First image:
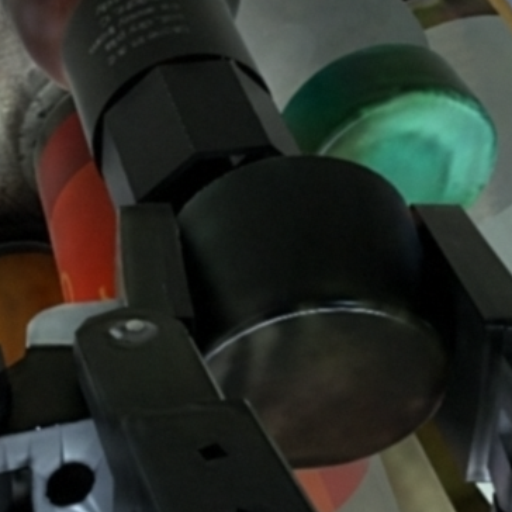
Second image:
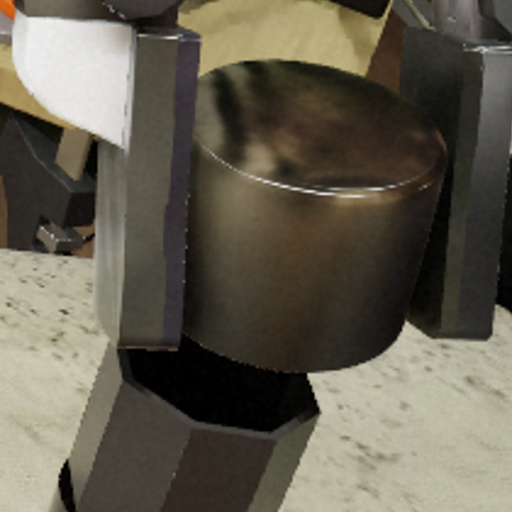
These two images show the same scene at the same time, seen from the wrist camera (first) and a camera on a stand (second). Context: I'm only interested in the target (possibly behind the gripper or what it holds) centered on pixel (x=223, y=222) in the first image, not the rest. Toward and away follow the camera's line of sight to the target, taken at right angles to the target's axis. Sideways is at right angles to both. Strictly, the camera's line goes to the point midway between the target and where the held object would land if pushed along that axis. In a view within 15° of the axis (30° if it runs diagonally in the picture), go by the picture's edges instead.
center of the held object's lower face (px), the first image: (287, 248)
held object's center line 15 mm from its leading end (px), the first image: (304, 330)
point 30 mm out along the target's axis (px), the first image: (289, 373)
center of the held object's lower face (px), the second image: (277, 292)
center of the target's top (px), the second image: (216, 370)
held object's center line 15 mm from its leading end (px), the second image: (299, 194)
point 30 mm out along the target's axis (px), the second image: (293, 171)
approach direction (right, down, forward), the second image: [-0.34, 0.81, 0.48]
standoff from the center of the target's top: 11.0 mm
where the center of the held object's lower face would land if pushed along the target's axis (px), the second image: (250, 361)
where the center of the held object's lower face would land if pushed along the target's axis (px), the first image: (263, 198)
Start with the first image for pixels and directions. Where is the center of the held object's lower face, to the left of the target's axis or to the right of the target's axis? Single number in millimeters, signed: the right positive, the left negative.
6.6
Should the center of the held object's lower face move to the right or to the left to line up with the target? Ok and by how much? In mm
6.6 mm left
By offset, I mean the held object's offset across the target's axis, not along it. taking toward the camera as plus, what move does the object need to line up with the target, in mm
-1.2 mm
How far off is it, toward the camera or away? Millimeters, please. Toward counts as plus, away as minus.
+1.2 mm
